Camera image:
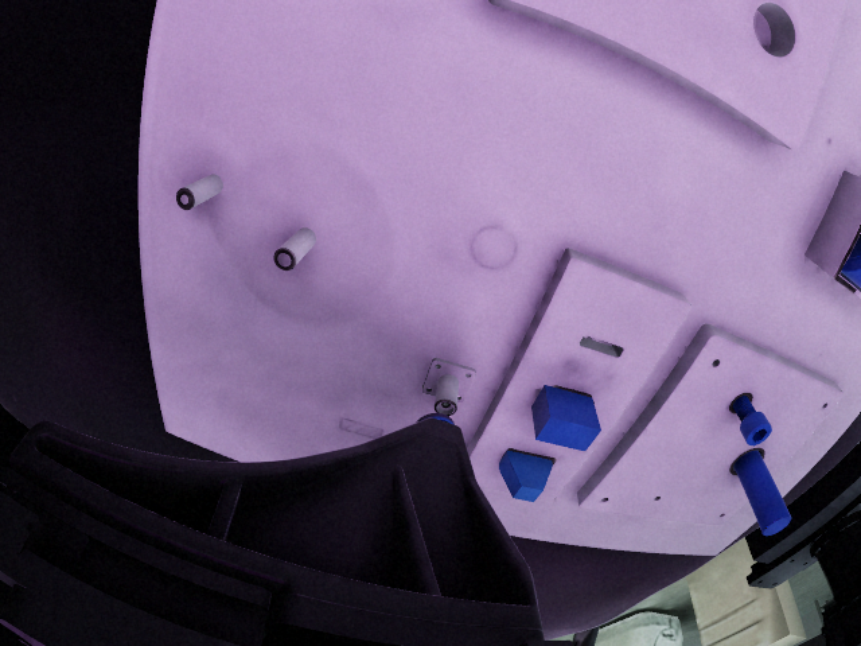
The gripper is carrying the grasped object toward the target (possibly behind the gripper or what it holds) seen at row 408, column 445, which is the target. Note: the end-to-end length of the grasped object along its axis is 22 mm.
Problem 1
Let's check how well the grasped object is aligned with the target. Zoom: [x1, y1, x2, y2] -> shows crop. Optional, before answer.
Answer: [390, 340, 530, 480]
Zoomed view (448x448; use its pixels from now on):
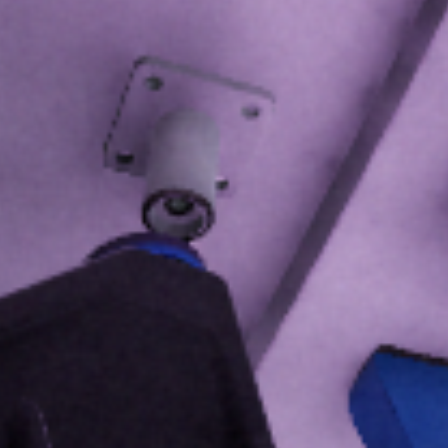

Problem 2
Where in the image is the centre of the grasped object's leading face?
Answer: [141, 275]

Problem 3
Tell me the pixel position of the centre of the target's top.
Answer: [177, 218]

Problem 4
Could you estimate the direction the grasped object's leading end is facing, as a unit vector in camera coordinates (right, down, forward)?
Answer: [-0.08, -0.52, 0.85]

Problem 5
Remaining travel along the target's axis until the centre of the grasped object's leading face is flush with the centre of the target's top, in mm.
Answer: 6.7 mm

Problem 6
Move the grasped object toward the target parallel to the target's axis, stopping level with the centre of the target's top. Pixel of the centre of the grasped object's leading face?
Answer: [147, 234]

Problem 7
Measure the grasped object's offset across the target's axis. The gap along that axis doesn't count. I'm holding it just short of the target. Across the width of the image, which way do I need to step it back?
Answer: To the right.

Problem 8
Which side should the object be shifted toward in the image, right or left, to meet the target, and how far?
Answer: Right, 3.2 mm

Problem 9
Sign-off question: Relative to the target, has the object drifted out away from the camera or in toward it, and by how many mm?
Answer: Out away from the camera, 3.1 mm

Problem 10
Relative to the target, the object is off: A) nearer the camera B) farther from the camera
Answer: B

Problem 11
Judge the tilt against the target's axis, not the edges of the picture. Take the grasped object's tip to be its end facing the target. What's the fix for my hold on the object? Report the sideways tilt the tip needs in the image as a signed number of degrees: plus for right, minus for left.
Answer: 10°

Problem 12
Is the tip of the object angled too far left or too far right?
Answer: Too far left
